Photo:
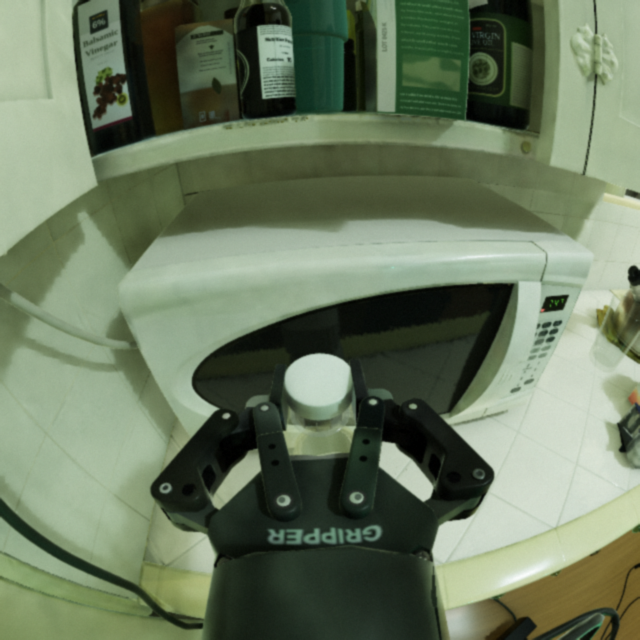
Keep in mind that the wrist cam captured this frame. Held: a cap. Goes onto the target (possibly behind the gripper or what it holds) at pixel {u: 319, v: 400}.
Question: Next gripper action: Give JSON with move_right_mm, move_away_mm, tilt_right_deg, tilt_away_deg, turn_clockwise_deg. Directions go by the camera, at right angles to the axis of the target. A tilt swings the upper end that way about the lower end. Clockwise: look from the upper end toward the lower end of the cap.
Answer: {"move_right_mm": -0.7, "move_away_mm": 4.8, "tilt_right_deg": 0, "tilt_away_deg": 1, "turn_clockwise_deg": 0}
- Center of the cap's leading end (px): (319, 392)
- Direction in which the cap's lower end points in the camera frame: [0.04, 0.79, 0.62]
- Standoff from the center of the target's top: 14.2 mm
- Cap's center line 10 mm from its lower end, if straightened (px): (318, 381)
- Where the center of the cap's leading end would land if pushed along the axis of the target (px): (320, 406)
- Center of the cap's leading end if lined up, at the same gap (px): (317, 386)
